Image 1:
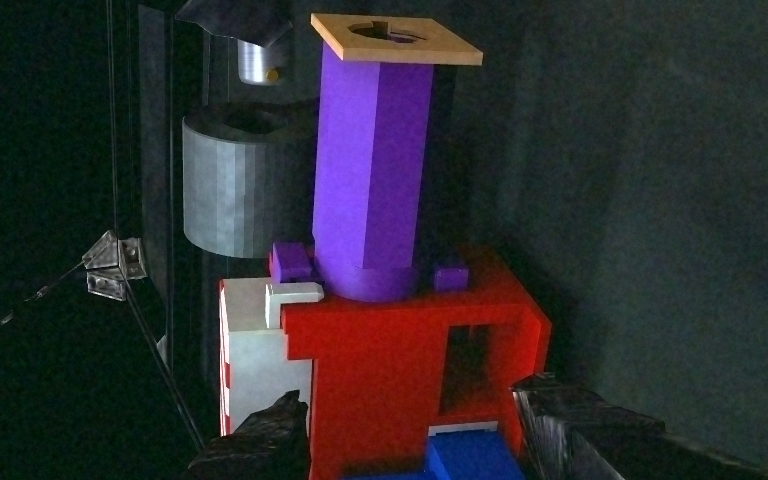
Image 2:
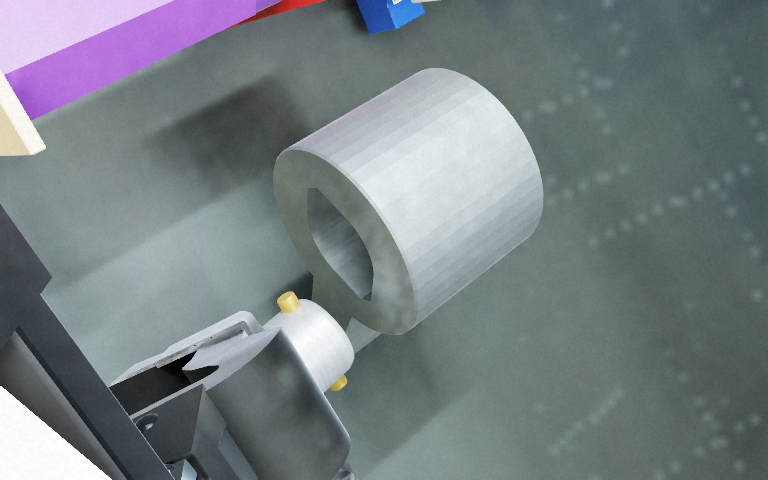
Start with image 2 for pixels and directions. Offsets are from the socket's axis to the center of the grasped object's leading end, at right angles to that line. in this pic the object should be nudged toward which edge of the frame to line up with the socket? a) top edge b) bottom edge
a
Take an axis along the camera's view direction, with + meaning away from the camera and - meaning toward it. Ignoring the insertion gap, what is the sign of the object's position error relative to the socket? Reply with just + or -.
+
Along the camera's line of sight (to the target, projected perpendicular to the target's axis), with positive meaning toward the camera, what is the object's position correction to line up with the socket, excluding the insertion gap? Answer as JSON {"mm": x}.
{"mm": 12}
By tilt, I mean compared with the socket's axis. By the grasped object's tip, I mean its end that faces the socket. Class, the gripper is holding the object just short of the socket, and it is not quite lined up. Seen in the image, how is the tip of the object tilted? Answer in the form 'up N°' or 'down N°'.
up 4.7°
